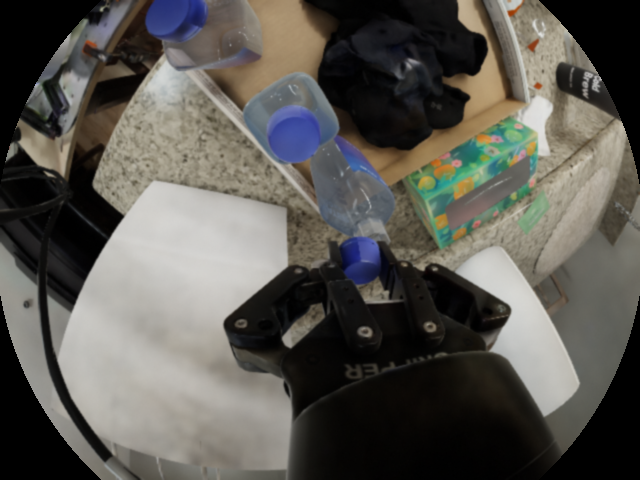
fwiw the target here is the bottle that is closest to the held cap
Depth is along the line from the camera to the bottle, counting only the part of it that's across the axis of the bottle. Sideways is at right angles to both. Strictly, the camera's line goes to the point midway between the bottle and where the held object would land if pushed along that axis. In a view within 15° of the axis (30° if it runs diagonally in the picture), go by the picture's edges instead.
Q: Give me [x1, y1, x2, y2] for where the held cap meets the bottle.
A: [300, 180, 410, 290]
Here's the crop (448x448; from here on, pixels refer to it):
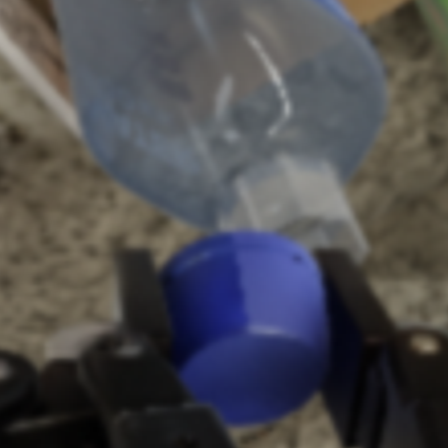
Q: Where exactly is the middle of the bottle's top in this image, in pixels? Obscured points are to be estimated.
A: (304, 261)
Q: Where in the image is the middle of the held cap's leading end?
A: (235, 290)
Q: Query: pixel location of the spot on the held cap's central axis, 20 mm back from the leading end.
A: (249, 375)
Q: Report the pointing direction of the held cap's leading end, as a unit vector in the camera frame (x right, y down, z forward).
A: [0.00, -0.68, 0.74]
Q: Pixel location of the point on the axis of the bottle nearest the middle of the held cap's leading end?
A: (311, 277)
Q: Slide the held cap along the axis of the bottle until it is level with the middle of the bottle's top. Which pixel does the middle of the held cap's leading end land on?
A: (230, 273)
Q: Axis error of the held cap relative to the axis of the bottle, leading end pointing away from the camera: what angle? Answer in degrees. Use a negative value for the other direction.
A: 2
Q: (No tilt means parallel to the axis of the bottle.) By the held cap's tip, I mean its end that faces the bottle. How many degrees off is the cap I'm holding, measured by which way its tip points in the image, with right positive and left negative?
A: 5°
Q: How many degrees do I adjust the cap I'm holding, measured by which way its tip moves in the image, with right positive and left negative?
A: -5°
